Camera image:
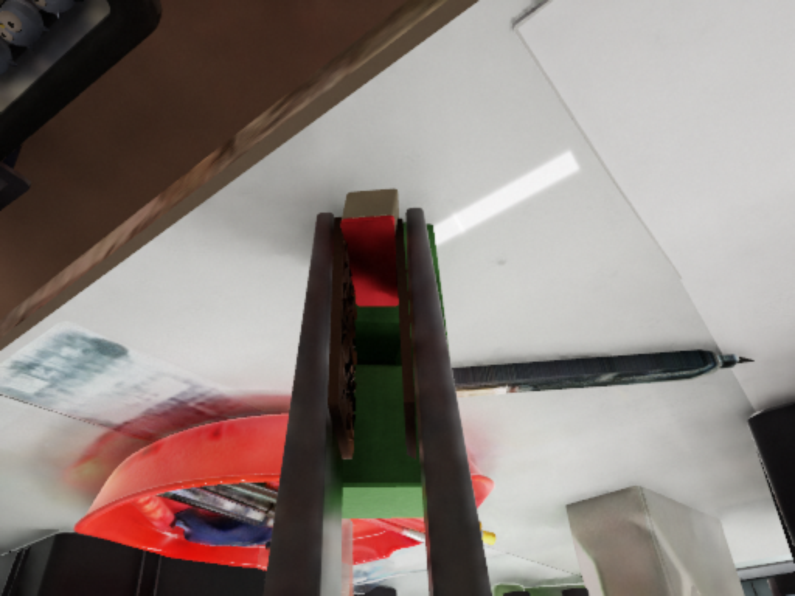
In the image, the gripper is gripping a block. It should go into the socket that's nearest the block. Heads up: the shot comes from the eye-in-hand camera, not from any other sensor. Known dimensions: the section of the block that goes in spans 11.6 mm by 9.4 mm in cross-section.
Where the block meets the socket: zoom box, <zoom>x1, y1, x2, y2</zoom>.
<zoom>310, 190, 540, 420</zoom>
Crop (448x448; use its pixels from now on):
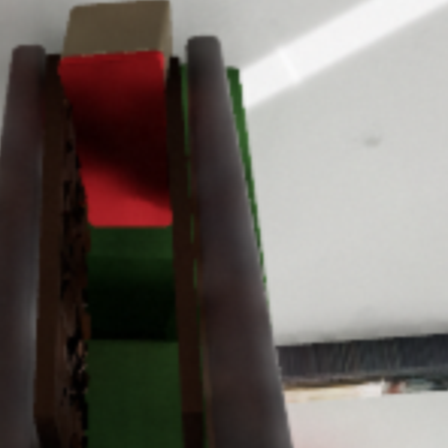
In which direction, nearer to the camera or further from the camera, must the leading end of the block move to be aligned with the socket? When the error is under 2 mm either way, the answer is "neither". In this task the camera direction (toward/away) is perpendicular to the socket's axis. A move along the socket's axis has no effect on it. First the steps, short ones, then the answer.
Leading end at (134, 200), socket at (133, 298)
Gap along the axis ≈ 10.9 mm
Pushed straight in, it lands at (124, 245)
Its miss has a component of 49.0 px further from the camera
Scale that way ≈ 5.79 px/mm
Offset = 49.0 / 5.79 = 8.5 mm
Final answer: nearer
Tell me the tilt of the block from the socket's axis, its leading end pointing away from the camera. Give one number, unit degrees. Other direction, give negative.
+4
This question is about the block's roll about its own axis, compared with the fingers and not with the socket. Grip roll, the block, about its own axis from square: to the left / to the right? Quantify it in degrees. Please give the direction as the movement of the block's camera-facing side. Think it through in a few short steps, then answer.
Across its leading end, its midline runs from (94, 198) to (174, 202)
Square in the fingers, that would run from (93, 203) to (174, 198)
So it's rolled about 8° to the left
Final answer: left, 8°
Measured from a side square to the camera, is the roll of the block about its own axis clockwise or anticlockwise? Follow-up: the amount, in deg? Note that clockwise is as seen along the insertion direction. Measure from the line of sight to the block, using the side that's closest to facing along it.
clockwise, 13°
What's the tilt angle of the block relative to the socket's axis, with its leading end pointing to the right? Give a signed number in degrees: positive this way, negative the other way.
+11
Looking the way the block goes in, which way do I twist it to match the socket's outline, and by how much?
Counterclockwise, 9°
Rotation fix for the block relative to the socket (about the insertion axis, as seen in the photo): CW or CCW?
CCW
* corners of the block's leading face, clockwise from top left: (98, 171), (177, 175), (171, 231), (89, 227)
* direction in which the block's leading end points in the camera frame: [0.05, 0.57, 0.82]
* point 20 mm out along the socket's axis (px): (153, 214)
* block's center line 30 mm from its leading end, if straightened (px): (166, 45)
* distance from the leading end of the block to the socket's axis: 8.9 mm
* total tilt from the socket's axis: 12°
